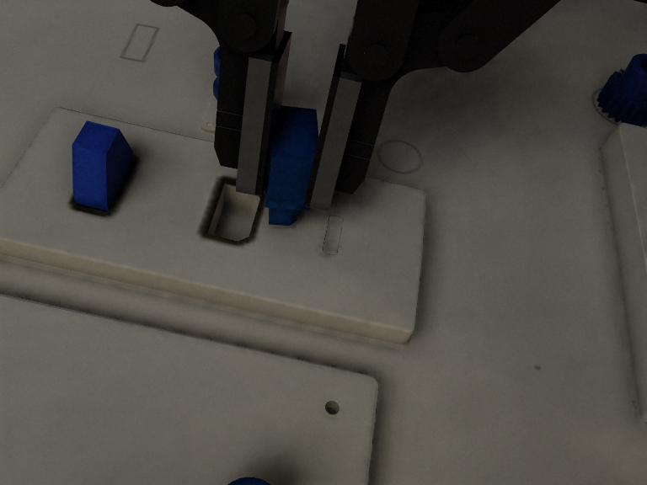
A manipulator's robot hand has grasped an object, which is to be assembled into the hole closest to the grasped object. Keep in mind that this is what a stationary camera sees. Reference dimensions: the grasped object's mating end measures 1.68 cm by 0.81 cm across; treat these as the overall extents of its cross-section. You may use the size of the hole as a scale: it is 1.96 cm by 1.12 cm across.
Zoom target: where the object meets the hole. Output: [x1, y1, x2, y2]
[90, 60, 350, 320]
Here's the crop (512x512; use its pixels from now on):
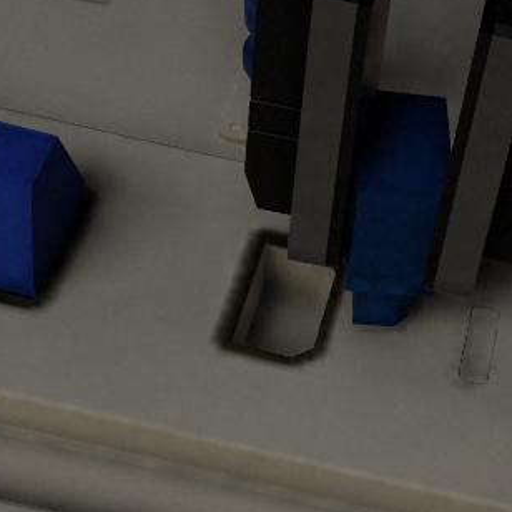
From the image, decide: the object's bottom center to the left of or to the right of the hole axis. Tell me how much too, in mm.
right, 13.0 mm
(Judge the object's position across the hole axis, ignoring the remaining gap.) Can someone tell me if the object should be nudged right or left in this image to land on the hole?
It should be nudged left.
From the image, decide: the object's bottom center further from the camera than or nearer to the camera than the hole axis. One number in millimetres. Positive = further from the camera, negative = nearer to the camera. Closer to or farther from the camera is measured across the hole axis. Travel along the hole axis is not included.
3.1
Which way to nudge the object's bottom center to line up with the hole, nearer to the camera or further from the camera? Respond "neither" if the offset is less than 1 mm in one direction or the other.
nearer
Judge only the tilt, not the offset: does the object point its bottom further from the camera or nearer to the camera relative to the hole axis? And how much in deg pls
nearer, 5 degrees
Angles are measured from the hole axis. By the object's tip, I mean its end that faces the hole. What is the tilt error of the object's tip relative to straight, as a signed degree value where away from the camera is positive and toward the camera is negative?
-5°
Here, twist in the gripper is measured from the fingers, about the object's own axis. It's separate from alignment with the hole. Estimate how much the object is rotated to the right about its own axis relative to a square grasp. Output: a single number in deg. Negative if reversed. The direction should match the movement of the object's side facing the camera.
11
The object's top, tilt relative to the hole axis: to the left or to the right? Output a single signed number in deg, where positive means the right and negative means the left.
1
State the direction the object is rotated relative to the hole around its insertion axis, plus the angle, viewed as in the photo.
counterclockwise, 12°
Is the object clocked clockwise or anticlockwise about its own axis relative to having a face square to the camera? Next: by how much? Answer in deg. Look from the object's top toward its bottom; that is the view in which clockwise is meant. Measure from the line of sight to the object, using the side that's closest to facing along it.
anticlockwise, 8 degrees
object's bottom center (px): (379, 283)
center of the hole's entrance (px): (286, 296)
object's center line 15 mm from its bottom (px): (393, 206)
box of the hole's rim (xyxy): [231, 238, 336, 353]
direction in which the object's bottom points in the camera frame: [-0.17, 0.65, 0.74]
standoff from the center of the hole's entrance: 1.5 mm
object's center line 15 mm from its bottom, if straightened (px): (390, 213)
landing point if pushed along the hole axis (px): (378, 290)
